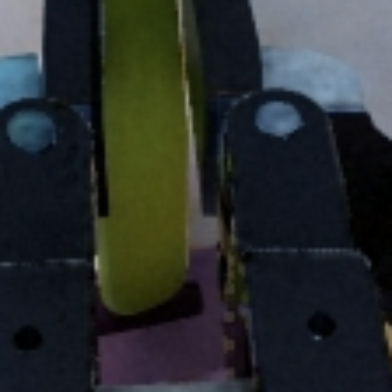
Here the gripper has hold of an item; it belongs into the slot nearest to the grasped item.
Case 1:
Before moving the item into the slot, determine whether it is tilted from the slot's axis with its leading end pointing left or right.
Left
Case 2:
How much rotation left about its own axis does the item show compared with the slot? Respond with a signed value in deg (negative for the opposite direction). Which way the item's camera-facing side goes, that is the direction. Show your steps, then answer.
Across its leading end, its midline runs from (112,318) to (176,294)
Matched to the slot, that would run from (109,310) to (180,302)
So it's rolled about 20° right
So: -20
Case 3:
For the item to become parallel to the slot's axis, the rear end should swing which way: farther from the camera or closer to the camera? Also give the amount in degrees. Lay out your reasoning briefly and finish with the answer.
If it were straight, the item would be seen about 32° from end-on
It's seen about 51° from end-on
Its rear end leans 51 - 32 = 19° farther from the camera, so its leading end points closer to the camera
So: 19 degrees closer
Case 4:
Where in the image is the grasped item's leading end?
(145,306)
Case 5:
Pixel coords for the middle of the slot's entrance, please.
(144,308)
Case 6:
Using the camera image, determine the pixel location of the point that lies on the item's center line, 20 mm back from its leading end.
(141,199)
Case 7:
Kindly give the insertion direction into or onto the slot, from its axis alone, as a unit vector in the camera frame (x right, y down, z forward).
[0.10, 0.71, 0.70]
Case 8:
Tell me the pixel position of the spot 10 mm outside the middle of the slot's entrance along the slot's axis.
(136,273)
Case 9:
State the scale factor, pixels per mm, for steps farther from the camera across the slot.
5.5
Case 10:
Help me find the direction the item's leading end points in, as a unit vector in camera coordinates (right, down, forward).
[0.02, 0.90, 0.43]
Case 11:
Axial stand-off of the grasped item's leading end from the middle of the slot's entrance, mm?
0.9 mm
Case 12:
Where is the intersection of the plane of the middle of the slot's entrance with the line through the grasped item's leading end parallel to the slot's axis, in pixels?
(145,309)
